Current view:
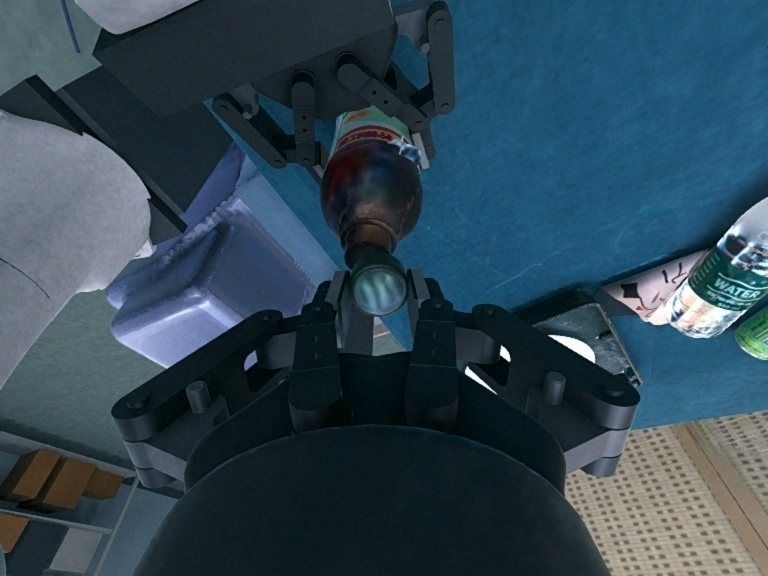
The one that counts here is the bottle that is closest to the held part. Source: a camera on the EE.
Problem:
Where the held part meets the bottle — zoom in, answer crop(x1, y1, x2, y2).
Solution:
crop(330, 210, 440, 320)
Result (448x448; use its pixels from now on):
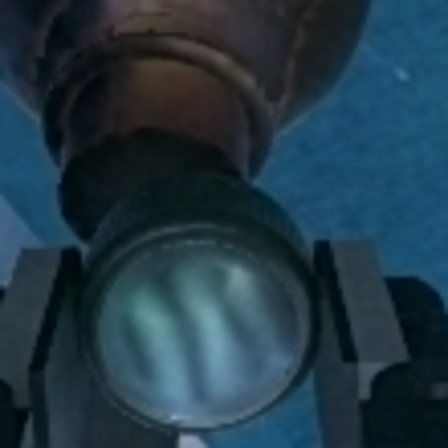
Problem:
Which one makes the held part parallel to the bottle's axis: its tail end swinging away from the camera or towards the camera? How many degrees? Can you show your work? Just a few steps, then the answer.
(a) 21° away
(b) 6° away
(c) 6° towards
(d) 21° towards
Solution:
Leading end at (198, 278)
10 mm back along its center line: (198, 312)
If it were straight, that would be at (197, 337)
The difference has a component of 20.4 px towards the camera
At about 5.71 px/mm, that's 20.4 / 5.71 = 3.6 mm
Its tail end leans asin(3.6 / 10) = 21° that way, so its leading end points away from the camera
So: a
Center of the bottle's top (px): (153, 200)
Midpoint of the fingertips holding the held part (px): (198, 338)
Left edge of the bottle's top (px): (57, 195)
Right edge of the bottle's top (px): (249, 205)
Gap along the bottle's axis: 14.0 mm
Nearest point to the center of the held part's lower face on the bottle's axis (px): (148, 275)
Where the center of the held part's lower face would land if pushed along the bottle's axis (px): (201, 203)
